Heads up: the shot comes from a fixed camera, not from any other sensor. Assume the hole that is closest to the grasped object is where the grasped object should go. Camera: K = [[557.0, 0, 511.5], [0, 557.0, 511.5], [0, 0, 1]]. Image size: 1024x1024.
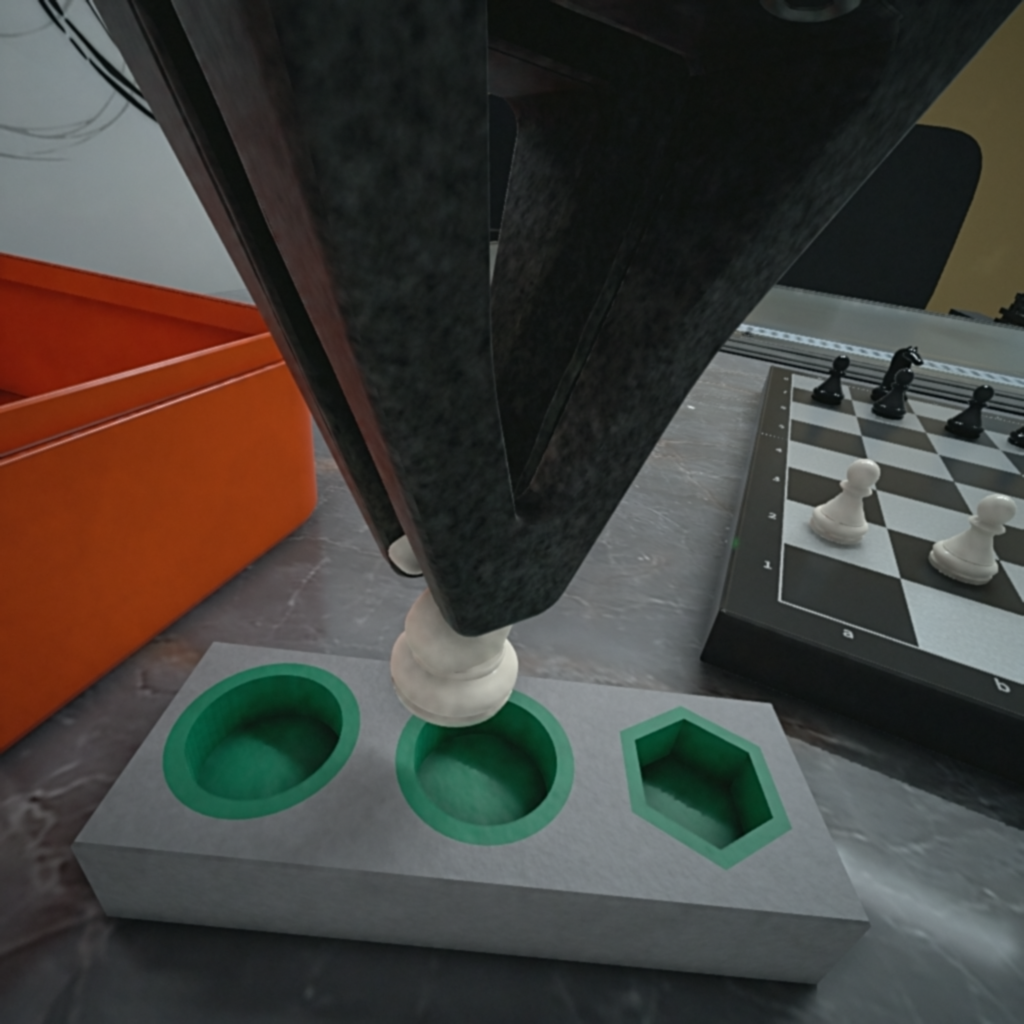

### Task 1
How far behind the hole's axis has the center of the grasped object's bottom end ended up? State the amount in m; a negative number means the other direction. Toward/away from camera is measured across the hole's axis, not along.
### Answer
0.000
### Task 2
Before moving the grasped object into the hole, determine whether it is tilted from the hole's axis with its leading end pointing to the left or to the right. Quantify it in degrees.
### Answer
left, 3 deg
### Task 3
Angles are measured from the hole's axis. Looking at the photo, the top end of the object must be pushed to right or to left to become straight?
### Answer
left
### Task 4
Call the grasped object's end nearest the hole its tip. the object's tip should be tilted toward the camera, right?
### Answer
no
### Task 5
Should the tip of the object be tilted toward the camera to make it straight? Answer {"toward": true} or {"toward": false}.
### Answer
{"toward": false}
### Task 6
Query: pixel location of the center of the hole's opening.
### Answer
(486, 754)
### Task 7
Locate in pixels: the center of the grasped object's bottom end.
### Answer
(452, 681)
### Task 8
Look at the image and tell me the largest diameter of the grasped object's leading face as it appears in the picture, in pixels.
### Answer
120 px
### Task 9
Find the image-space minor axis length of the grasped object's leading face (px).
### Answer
89 px
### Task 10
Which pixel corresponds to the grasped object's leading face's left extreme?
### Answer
(392, 672)
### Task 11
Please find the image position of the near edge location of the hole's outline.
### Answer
(480, 825)
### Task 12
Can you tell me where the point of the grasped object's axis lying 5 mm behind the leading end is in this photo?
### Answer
(456, 656)
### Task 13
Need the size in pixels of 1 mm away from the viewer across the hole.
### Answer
5.4
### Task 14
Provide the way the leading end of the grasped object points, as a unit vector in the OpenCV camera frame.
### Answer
[-0.17, 0.87, 0.47]
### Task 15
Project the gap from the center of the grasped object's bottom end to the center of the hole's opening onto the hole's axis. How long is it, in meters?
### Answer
0.017 m
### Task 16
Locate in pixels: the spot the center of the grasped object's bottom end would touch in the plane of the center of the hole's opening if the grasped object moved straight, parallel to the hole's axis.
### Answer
(445, 752)
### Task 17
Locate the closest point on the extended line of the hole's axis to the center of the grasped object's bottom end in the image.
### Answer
(496, 684)
